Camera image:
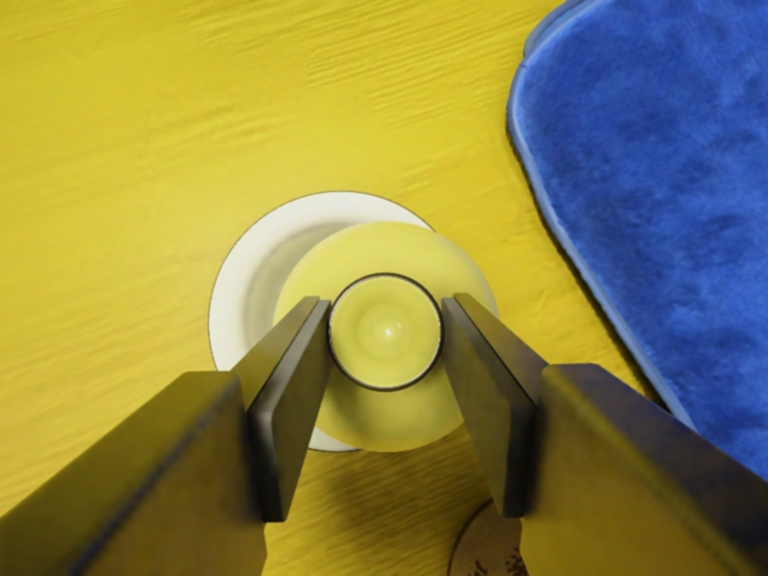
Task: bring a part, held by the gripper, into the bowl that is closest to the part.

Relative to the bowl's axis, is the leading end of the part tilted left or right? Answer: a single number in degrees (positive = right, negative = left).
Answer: +4
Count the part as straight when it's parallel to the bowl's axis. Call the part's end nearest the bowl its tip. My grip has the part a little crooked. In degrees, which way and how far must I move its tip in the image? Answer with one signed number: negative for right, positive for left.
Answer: 4°
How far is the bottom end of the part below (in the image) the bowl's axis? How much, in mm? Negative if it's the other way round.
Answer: +5.5
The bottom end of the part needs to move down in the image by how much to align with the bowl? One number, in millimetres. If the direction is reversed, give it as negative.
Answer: -5.5
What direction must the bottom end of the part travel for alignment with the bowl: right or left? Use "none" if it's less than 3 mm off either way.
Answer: left
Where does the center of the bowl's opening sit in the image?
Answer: [342, 315]
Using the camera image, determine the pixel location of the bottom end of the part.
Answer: [386, 330]
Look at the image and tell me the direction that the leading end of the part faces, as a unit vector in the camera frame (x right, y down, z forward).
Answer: [0.01, 0.13, 0.99]
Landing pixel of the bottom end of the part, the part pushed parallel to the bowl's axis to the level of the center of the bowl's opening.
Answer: [385, 330]
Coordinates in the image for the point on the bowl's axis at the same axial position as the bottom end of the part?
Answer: [341, 314]
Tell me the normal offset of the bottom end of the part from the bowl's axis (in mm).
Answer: 15.9 mm
